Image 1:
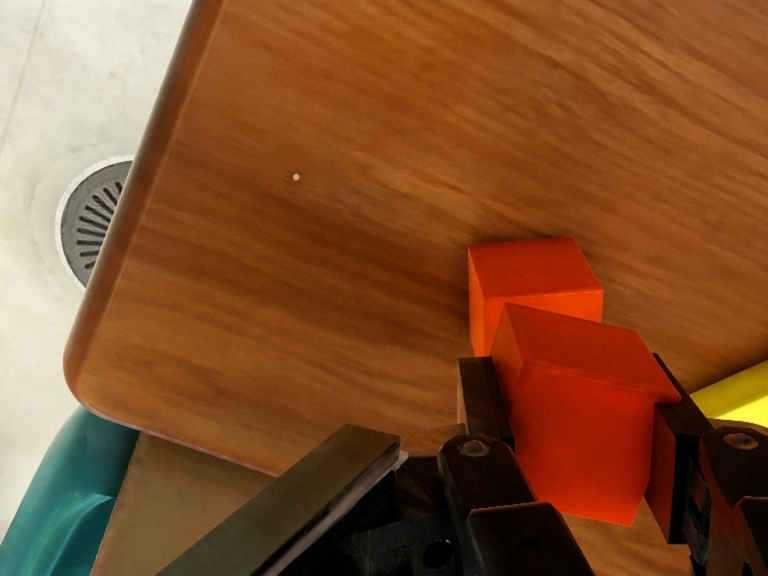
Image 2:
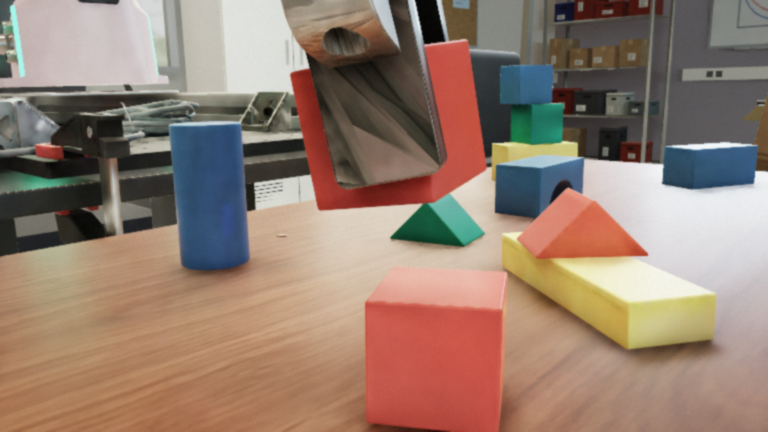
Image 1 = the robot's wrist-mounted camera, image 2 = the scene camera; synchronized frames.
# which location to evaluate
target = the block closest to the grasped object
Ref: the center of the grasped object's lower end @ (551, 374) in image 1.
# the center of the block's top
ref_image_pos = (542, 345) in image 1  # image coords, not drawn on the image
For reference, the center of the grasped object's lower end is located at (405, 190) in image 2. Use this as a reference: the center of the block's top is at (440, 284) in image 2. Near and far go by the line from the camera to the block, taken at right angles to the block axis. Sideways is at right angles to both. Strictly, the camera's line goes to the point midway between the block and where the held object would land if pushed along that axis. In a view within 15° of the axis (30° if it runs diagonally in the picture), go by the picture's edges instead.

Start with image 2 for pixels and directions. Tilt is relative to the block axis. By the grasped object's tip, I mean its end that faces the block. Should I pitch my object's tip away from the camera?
No.
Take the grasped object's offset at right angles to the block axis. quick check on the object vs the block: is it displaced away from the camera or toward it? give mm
toward the camera, 1.8 mm
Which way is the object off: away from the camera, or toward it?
toward
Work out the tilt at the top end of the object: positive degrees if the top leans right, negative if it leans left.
-10°
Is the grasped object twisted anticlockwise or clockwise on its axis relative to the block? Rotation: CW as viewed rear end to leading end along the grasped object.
clockwise
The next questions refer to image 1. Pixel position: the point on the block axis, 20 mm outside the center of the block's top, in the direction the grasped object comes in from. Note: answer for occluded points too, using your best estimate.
(561, 394)
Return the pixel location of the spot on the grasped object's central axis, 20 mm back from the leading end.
(569, 420)
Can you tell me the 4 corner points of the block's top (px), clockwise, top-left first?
(484, 298), (604, 288), (597, 389), (484, 398)
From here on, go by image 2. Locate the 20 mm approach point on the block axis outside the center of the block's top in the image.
(440, 200)
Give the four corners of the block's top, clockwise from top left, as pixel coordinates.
(391, 265), (508, 270), (502, 309), (363, 301)
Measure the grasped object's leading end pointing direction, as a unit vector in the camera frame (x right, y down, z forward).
[0.19, 0.96, 0.21]
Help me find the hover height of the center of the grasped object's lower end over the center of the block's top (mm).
22.8
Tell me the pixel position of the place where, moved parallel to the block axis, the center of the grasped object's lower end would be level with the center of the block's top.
(406, 287)
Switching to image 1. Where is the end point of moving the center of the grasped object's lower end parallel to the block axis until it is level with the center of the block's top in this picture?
(530, 320)
